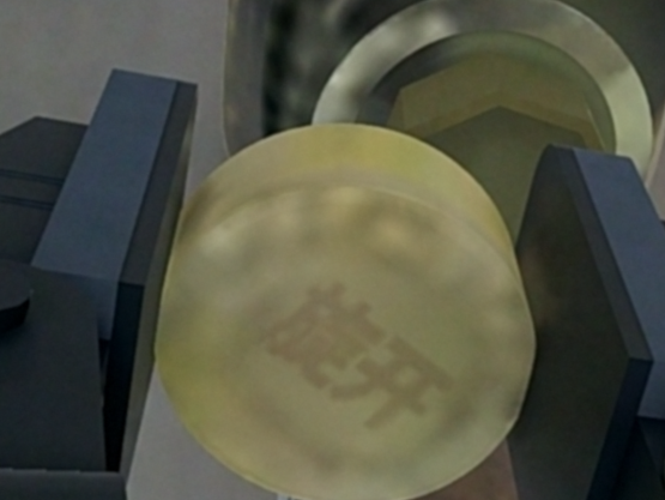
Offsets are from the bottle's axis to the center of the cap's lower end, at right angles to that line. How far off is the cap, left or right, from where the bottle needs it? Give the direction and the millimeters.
15.0 mm left
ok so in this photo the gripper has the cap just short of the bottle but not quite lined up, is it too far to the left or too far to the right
too far to the left
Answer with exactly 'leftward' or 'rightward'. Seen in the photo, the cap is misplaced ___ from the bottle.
leftward
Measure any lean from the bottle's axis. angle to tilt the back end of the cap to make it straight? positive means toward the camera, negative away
-2°
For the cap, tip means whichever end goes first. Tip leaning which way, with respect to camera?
Away from the camera.
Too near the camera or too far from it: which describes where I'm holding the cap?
Too near the camera.
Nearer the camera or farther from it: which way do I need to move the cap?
Farther from it.
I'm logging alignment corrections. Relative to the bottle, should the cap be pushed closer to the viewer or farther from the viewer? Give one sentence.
It should be pushed farther from the viewer.
